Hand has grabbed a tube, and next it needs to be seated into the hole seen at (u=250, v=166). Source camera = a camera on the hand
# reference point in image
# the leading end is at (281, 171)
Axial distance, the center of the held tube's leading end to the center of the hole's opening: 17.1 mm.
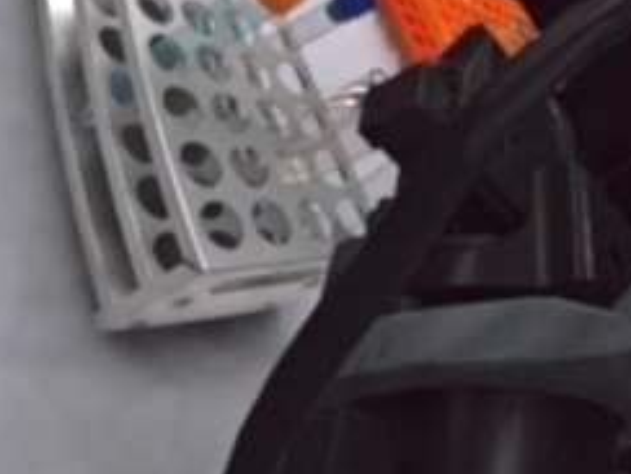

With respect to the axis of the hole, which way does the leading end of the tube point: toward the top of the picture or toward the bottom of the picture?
up
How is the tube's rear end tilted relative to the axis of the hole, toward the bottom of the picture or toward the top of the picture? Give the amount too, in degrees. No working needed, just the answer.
down, 7 deg
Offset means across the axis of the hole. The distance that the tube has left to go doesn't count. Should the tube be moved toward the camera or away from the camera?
away from the camera
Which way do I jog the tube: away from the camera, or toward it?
away
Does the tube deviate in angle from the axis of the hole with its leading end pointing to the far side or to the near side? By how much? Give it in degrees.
near side, 2 deg
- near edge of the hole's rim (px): (236, 175)
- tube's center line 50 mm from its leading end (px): (398, 114)
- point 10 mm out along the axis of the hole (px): (267, 154)
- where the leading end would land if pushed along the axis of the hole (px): (251, 192)
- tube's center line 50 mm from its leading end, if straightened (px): (384, 99)
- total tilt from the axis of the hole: 8 deg
